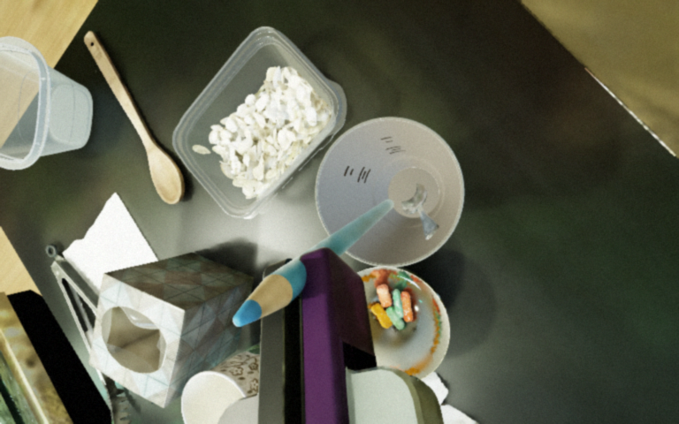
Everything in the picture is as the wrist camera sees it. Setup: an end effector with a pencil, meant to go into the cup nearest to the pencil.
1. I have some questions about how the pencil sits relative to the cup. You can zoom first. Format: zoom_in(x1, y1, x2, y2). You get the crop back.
zoom_in(260, 20, 540, 300)
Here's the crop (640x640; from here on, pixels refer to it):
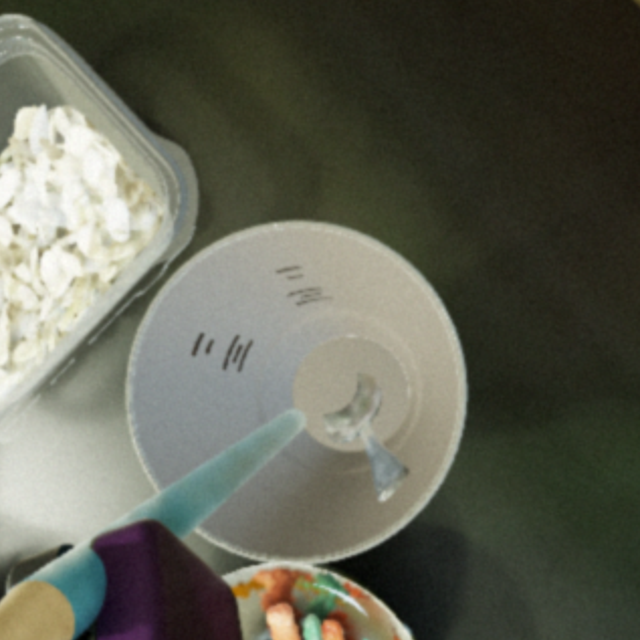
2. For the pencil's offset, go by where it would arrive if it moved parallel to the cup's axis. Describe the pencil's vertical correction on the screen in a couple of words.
Move it up
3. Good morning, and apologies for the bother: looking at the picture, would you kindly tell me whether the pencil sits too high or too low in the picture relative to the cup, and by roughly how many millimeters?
Too low, by 7.0 mm
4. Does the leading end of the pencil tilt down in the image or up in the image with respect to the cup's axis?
up
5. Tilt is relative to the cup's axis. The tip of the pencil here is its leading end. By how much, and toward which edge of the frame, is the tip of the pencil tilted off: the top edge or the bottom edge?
4° toward the top edge
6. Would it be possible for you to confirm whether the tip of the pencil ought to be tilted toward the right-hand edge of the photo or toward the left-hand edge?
It ought to be tilted toward the right-hand edge.
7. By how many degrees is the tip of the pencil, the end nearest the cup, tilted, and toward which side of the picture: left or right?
2° to the left
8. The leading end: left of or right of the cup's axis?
right
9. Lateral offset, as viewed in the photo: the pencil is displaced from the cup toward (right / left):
Right
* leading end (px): (294, 420)
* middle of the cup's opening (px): (284, 395)
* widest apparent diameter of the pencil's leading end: 25 px
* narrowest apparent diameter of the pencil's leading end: 24 px
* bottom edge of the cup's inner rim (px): (283, 558)
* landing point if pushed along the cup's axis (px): (296, 419)
